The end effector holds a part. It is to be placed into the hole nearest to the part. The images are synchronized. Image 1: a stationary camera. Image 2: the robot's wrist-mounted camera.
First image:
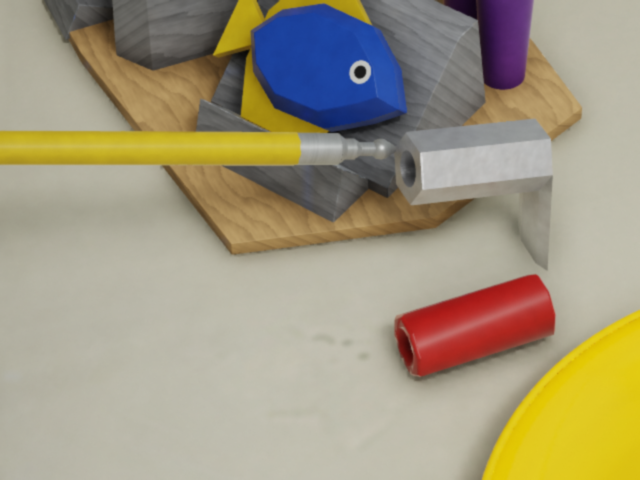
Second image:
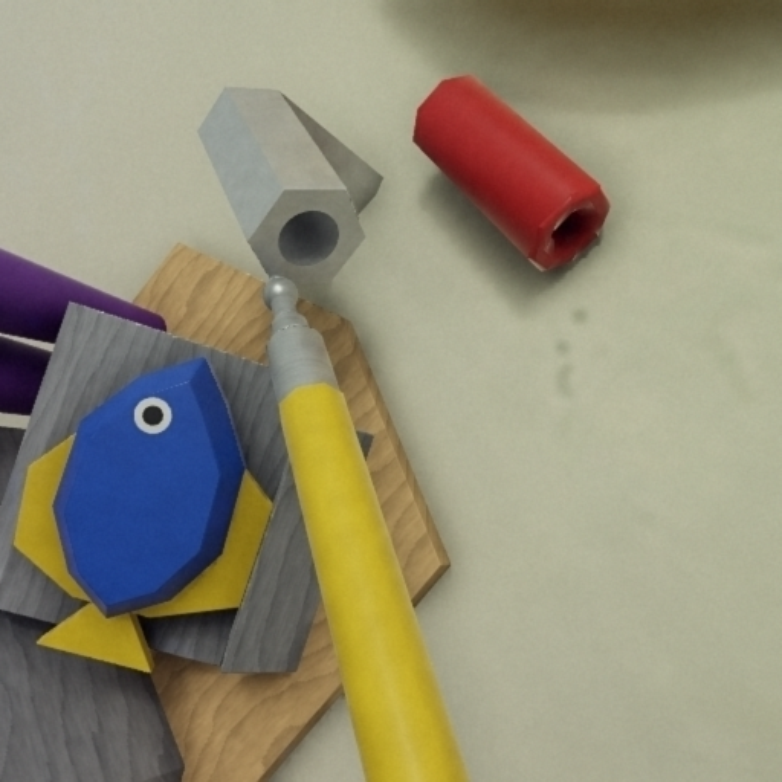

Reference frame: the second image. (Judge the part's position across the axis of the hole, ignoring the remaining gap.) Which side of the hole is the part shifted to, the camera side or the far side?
The far side, 3.9 mm.

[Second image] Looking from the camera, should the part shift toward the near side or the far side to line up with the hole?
Near side

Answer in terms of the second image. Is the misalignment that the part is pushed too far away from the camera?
Yes

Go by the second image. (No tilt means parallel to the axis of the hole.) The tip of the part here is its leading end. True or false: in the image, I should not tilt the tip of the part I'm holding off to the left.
False

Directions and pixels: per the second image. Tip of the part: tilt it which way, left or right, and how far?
5.9° to the left

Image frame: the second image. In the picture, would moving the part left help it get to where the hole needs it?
No

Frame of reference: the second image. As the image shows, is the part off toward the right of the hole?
No
